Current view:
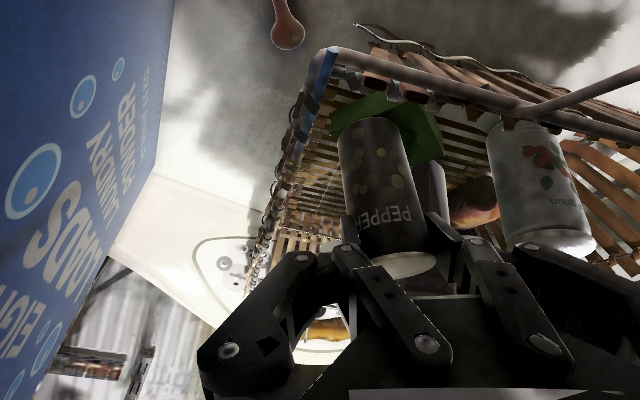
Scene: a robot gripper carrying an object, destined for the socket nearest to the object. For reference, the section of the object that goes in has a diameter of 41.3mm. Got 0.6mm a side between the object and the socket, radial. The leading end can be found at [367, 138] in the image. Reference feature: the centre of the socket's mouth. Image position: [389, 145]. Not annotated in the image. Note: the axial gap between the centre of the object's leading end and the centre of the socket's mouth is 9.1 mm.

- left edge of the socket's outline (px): [359, 145]
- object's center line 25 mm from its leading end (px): [374, 168]
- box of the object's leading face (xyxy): [337, 115, 397, 156]
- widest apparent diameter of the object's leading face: 62 px
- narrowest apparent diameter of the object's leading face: 39 px
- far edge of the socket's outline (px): [387, 164]
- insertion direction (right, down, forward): [0.12, -0.84, 0.52]
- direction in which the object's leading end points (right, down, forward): [-0.09, -0.86, 0.50]
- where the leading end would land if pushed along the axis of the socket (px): [367, 128]
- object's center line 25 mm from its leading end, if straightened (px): [365, 167]
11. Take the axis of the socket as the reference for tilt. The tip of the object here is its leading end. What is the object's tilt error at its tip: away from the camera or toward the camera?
The tip is off by 3.4° toward the camera.
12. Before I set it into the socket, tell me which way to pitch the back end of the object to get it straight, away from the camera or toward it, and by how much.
Toward the camera by 3.4°
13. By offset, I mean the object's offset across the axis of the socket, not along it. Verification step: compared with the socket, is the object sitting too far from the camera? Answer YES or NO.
NO
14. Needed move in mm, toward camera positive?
-17 mm
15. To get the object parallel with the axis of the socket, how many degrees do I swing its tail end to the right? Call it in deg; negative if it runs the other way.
-11.7
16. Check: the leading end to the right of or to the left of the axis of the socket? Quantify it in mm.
left, 15 mm
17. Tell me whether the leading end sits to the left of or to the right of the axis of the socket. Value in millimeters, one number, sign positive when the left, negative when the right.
+15
